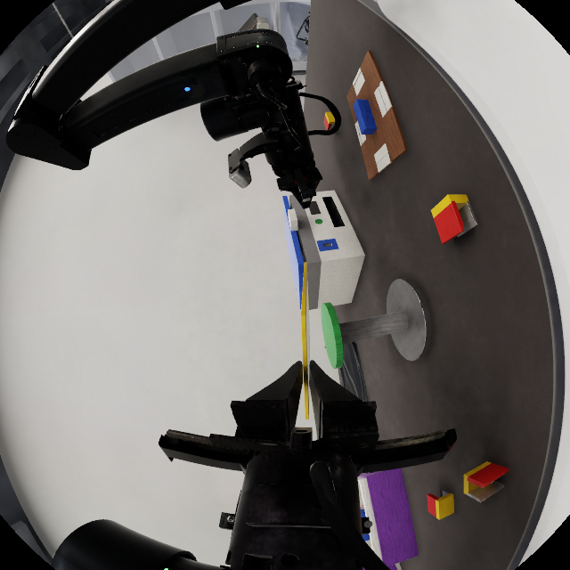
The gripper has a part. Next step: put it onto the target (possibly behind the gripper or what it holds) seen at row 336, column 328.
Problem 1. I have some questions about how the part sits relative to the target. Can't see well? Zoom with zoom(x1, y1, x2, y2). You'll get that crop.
zoom(240, 230, 490, 480)
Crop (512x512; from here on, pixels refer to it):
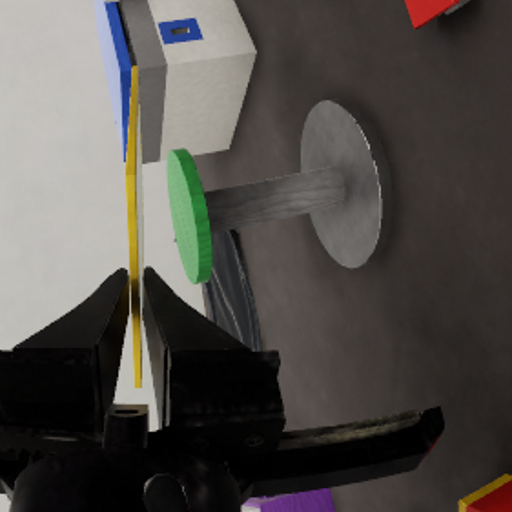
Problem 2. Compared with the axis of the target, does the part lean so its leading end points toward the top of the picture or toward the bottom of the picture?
Down
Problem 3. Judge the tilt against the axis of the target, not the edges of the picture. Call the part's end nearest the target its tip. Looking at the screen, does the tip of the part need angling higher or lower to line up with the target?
Higher
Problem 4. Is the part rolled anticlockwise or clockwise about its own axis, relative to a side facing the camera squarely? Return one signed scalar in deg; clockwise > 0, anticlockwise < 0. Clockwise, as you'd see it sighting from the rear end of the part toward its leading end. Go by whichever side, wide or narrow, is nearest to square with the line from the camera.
30
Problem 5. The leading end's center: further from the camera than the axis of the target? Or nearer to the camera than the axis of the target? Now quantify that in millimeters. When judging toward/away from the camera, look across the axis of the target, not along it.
Can't tell exactly from this view: somewhere between 21.0 mm nearer and 4.0 mm further. A closer look or another angle would help.
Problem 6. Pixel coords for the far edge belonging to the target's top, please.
(171,218)
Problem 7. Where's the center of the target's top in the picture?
(181,217)
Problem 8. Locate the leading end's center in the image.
(141,206)
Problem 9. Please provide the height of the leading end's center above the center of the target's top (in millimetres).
21.5 mm
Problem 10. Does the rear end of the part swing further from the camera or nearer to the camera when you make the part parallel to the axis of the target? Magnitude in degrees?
Nearer, 6 degrees
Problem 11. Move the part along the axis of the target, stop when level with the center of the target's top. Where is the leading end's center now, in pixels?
(183,199)
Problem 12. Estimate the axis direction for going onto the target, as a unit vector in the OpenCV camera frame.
[0.99, -0.16, 0.02]
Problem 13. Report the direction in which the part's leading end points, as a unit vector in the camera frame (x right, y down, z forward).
[0.99, -0.04, -0.11]
